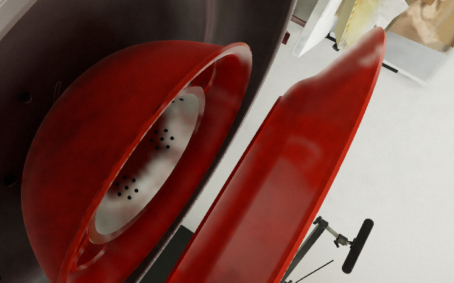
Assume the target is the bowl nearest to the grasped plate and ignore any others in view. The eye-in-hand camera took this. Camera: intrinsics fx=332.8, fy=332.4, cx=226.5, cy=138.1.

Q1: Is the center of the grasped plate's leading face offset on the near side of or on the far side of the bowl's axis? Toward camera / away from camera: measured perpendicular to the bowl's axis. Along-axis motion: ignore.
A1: far side

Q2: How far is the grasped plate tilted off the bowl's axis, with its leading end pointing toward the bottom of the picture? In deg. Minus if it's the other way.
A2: 0.6

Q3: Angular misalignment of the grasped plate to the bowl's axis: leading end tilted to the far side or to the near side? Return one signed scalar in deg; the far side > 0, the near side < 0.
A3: -4.1

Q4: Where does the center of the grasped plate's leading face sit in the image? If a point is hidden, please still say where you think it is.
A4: x=216, y=199

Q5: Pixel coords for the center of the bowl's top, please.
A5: x=176, y=178

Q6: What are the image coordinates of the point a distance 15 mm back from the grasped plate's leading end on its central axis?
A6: x=237, y=212

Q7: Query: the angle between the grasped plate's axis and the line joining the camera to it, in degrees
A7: 89.5°

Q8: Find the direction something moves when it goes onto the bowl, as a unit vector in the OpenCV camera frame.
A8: [-0.85, -0.51, 0.15]

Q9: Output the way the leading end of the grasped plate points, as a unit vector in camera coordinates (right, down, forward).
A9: [-0.85, -0.52, 0.08]

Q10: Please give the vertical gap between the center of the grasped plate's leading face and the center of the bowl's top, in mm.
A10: 23 mm

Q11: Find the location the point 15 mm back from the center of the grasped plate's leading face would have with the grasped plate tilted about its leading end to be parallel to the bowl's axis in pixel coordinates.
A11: x=236, y=212

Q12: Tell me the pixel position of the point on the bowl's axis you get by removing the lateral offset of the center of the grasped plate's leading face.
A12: x=210, y=200

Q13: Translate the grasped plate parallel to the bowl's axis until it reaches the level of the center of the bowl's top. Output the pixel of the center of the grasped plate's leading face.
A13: x=186, y=180
